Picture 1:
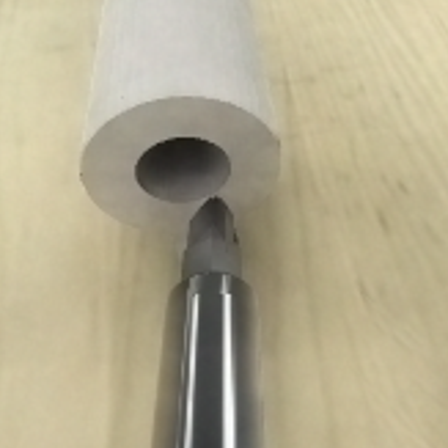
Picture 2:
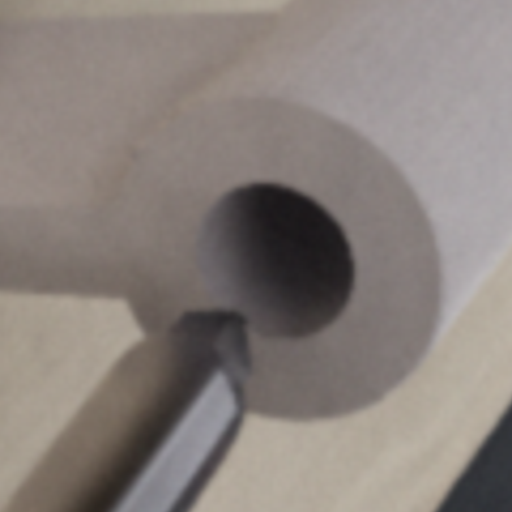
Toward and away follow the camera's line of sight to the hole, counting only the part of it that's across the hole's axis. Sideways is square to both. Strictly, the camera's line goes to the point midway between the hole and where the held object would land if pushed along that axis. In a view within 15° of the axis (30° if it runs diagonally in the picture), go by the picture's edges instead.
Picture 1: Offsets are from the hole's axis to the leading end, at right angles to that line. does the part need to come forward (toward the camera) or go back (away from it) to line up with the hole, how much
forward, 2.0 mm
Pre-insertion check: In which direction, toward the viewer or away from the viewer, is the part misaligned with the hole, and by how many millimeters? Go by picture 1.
Away from the viewer, 2.0 mm
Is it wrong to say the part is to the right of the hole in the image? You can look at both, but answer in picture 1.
No
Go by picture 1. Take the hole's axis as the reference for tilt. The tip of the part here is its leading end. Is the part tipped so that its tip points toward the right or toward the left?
Its tip points toward the right.
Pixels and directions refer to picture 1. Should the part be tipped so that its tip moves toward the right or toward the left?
Its tip should move toward the left.
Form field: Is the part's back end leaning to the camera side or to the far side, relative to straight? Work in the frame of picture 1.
The back end leans 6° to the camera side.
